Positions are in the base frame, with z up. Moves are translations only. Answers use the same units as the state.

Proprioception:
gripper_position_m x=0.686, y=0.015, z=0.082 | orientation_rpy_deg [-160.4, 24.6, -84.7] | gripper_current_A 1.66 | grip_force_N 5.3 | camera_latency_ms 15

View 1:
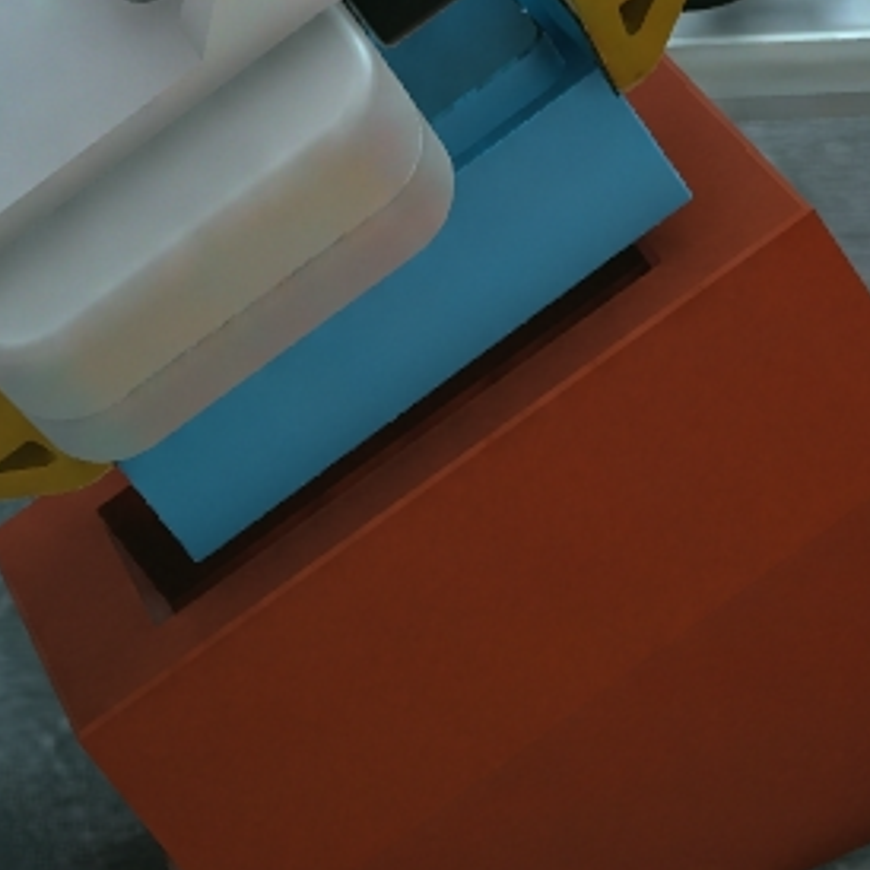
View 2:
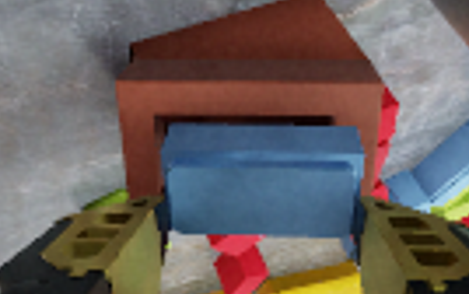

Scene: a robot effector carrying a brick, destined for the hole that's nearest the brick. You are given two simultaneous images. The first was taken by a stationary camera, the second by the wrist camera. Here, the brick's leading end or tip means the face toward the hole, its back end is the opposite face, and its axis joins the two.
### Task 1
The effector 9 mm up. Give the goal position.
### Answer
x=0.686, y=0.015, z=0.091
